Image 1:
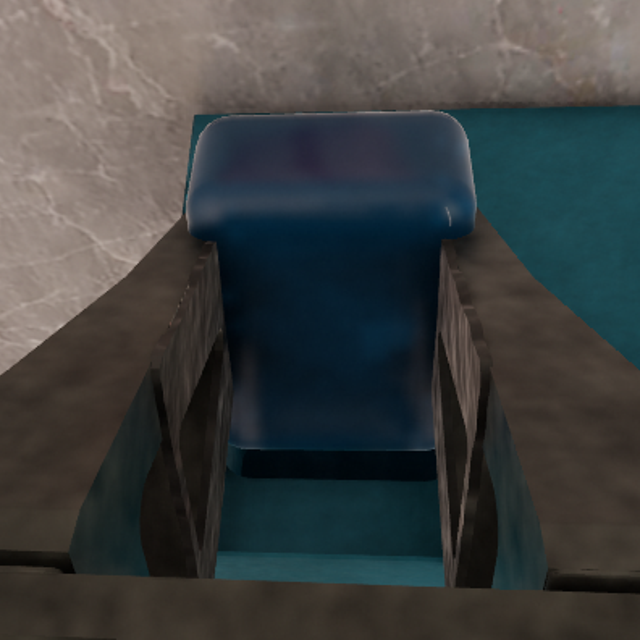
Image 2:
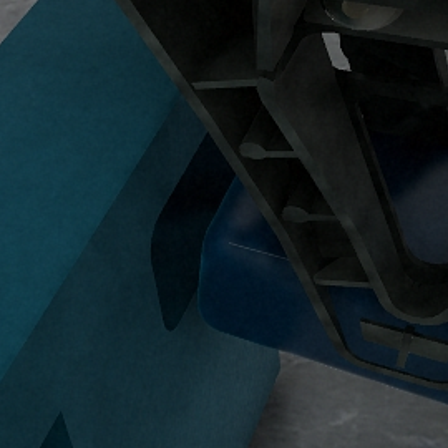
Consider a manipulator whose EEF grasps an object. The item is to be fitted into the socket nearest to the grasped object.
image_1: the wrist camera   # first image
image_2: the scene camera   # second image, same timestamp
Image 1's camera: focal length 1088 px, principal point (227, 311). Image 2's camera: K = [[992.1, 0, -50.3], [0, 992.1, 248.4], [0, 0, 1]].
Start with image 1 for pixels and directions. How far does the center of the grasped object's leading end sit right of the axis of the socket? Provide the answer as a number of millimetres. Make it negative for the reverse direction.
-0.5

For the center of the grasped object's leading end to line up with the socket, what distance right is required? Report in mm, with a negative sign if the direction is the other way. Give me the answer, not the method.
+0.5

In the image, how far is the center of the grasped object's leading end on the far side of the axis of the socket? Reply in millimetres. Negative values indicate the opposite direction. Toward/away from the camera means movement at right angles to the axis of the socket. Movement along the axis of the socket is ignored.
-1.6

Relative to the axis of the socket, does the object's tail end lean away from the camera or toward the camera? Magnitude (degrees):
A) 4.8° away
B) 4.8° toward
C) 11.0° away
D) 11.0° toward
C
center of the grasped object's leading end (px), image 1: (334, 408)
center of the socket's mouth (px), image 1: (337, 415)
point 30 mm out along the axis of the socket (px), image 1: (335, 307)
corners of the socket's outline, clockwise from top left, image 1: (228, 354), (451, 356), (458, 482), (219, 477)
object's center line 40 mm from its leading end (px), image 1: (330, 207)
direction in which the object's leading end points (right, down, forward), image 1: [0.08, 0.72, 0.69]
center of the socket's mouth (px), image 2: (199, 216)
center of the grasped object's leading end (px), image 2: (229, 210)
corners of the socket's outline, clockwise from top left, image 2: (229, 93), (242, 199), (167, 344), (146, 237)
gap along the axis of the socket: 5.0 mm
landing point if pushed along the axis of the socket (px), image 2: (199, 206)
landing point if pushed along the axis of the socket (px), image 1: (335, 424)
